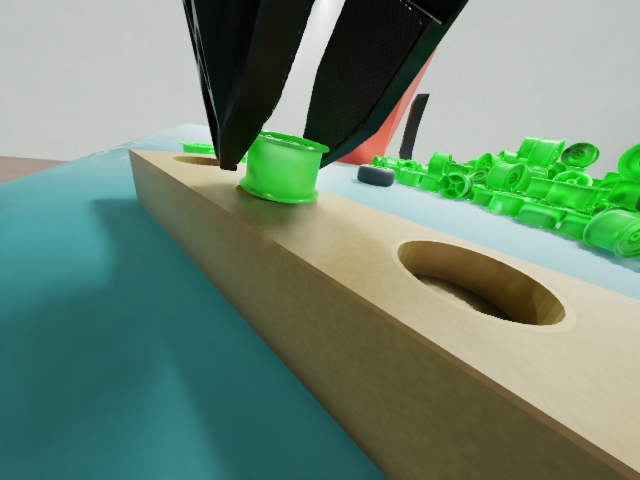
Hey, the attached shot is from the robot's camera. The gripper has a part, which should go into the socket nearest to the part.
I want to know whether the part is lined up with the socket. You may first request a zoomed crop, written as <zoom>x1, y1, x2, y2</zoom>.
<zoom>190, 80, 360, 250</zoom>
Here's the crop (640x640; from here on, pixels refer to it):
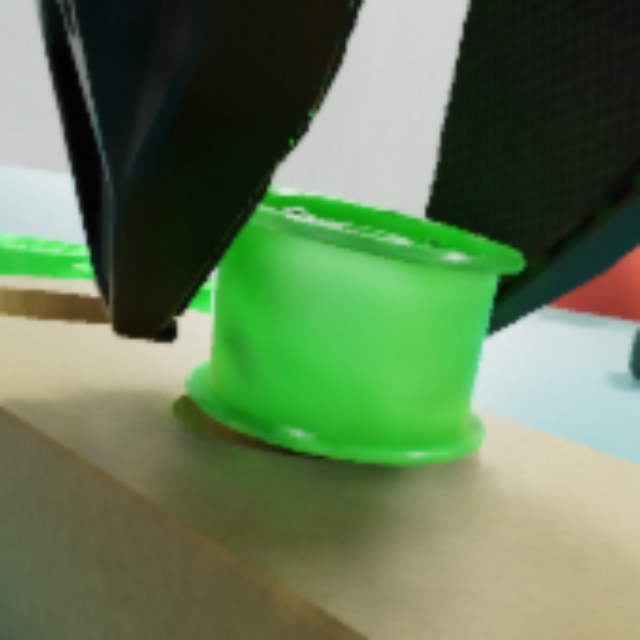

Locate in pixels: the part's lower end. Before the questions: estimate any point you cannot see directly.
(340, 409)

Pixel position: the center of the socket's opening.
(328, 419)

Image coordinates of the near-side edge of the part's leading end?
(336, 460)

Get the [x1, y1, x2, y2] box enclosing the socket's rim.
[172, 384, 474, 463]

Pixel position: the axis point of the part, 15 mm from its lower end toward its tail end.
(365, 232)

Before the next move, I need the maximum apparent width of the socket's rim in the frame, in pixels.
304 px

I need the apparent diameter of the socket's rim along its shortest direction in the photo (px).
70 px

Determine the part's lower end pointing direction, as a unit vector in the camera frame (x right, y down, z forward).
[-0.22, 0.86, 0.46]

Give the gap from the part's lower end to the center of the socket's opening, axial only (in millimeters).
1.4 mm

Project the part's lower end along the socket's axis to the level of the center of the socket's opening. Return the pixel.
(339, 424)

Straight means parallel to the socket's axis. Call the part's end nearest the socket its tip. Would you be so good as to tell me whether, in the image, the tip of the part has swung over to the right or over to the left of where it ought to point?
It has swung 3° over to the left.

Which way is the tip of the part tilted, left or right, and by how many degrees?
Left, 3 degrees

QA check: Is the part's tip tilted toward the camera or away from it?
The tip is tilted 4° away from the camera.

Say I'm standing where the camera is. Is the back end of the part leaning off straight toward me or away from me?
Toward
